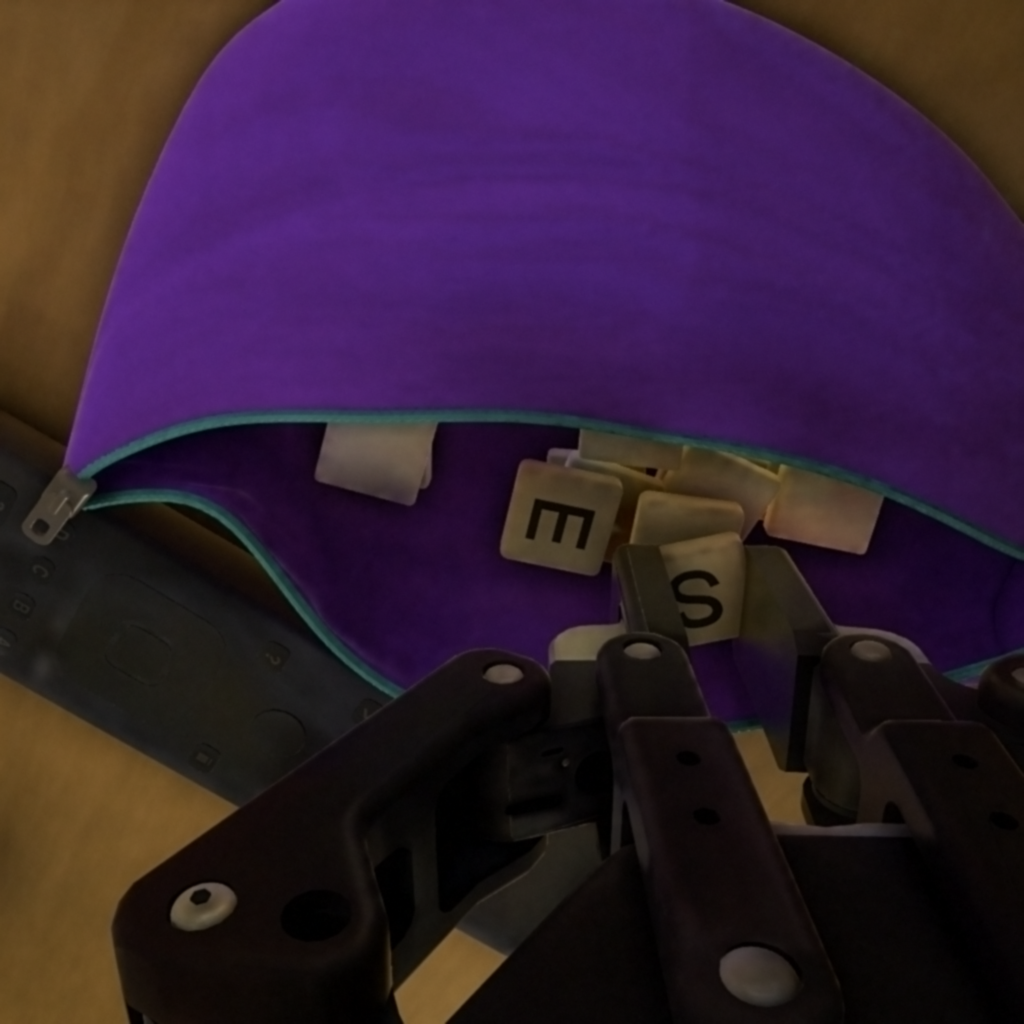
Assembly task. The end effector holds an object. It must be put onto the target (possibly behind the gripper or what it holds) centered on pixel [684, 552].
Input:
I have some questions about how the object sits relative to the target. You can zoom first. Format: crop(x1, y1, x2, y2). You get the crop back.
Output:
crop(580, 420, 840, 680)
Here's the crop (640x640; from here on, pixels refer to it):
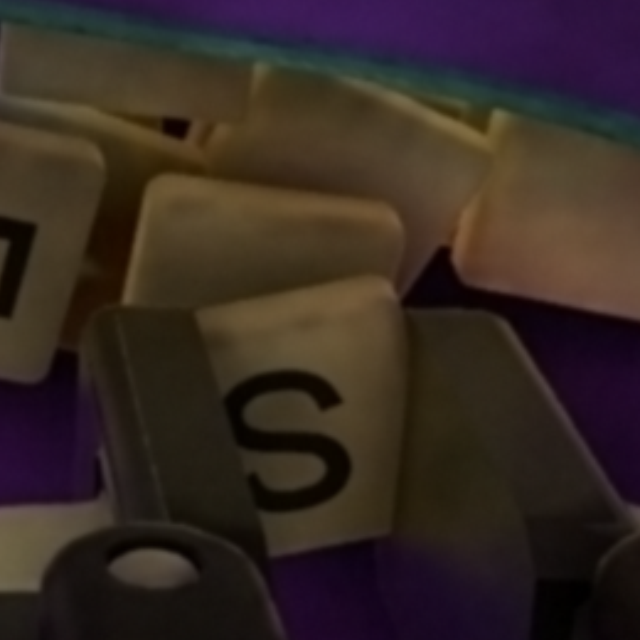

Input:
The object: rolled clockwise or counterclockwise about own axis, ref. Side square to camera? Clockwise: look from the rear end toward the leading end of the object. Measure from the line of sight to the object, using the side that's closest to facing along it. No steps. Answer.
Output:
clockwise

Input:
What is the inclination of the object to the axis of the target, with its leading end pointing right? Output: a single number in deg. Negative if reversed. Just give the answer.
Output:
-1

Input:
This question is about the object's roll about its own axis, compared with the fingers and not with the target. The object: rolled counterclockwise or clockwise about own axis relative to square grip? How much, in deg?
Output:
14 degrees counterclockwise

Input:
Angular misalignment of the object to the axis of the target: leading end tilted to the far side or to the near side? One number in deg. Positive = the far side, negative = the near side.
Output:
1

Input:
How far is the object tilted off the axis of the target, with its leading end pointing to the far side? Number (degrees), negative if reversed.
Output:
1

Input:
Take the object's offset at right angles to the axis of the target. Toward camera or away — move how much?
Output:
3 mm toward the camera.

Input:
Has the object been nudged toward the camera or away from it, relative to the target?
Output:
Away from it

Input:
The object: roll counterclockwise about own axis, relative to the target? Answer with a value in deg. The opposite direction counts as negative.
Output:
21

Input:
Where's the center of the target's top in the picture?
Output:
[256, 326]

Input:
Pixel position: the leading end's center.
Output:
[276, 410]

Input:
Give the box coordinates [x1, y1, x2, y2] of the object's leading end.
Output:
[122, 267, 425, 546]

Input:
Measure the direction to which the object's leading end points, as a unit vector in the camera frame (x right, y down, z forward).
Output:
[0.01, -0.40, 0.91]

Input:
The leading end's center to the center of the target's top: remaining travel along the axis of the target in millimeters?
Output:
7 mm

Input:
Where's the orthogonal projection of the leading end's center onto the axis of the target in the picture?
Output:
[269, 371]

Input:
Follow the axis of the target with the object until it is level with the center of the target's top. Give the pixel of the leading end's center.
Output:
[263, 364]
